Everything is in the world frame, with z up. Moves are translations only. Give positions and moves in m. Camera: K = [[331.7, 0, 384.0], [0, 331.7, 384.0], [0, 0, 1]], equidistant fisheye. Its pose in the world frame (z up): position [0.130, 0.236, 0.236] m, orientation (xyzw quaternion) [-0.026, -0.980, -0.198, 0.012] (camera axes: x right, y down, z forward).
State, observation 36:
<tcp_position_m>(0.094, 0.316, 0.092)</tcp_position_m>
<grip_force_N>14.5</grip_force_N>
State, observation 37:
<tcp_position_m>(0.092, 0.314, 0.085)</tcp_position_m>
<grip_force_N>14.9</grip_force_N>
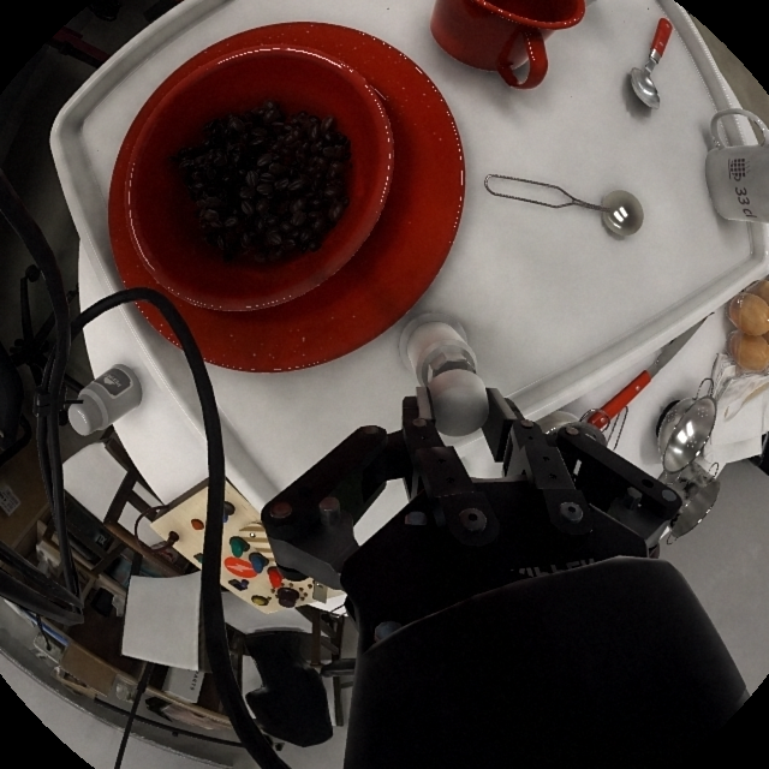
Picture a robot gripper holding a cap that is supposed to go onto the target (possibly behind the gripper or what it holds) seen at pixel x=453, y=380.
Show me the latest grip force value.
14.9 N
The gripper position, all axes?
(0.092, 0.314, 0.085)
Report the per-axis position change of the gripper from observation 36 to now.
(-0.002, -0.002, -0.007)
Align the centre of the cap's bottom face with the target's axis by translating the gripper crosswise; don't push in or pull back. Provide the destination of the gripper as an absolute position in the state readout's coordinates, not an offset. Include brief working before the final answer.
Now at (0.092, 0.314, 0.085)
Move by (-0.002, -0.004, 0.000)
x: 0.092 - 0.002 = 0.090
y: 0.314 - 0.004 = 0.310
z: 0.085 + 0.000 = 0.085
Answer: (0.090, 0.310, 0.085)
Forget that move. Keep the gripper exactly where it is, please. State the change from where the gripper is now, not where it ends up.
(0.000, 0.000, 0.000)
